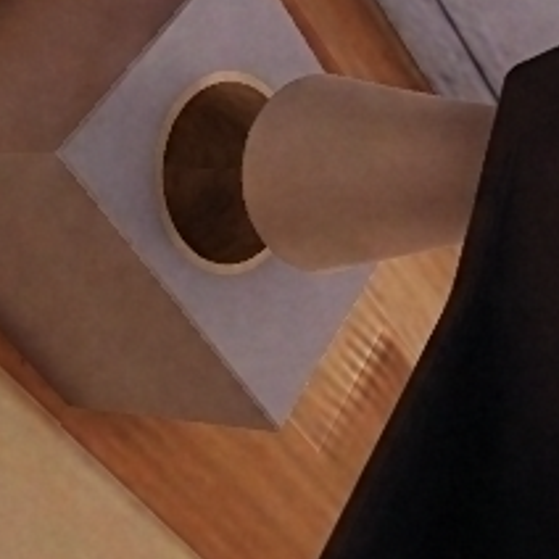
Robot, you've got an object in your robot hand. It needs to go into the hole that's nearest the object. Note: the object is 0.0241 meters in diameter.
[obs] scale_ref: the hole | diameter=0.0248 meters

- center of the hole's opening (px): (232, 172)
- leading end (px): (321, 173)
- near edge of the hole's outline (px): (162, 172)
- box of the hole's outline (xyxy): [162, 80, 294, 264]
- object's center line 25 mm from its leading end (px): (466, 172)
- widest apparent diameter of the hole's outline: 184 px
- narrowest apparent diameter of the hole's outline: 131 px
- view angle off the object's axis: 39°
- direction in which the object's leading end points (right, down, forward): [-0.75, 0.05, 0.66]
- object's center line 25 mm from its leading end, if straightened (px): (491, 172)
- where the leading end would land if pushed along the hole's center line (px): (185, 173)
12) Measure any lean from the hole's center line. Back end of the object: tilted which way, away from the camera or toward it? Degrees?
Toward the camera, 10°
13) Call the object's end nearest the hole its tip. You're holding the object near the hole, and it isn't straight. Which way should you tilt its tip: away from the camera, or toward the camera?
toward
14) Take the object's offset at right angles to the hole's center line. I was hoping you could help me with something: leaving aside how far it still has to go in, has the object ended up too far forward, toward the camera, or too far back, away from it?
forward
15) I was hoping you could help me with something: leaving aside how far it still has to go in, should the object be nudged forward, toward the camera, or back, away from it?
back
